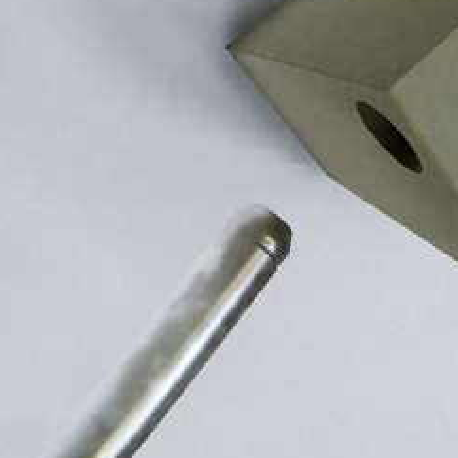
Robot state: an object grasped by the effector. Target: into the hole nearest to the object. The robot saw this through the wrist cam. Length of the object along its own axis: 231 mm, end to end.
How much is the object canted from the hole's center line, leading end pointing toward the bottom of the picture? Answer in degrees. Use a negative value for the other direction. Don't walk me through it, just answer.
-12
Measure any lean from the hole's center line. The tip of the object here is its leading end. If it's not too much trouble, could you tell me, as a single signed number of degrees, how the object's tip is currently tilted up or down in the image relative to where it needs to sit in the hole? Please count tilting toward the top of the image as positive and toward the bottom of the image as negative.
+12°
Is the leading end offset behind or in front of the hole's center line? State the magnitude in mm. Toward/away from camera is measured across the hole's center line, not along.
behind, 0.5 mm
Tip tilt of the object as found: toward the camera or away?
As found, the tip is tilted 16° away from the camera.
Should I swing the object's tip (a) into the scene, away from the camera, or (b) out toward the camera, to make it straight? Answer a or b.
b
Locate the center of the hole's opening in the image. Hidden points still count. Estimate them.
(388, 137)
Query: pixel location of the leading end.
(275, 214)
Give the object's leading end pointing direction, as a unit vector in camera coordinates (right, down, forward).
[0.57, -0.74, 0.36]
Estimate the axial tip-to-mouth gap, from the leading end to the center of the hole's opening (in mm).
21.7 mm
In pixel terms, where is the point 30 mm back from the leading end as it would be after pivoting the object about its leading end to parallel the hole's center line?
(133, 336)
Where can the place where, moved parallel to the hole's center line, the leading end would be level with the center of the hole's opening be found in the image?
(376, 124)
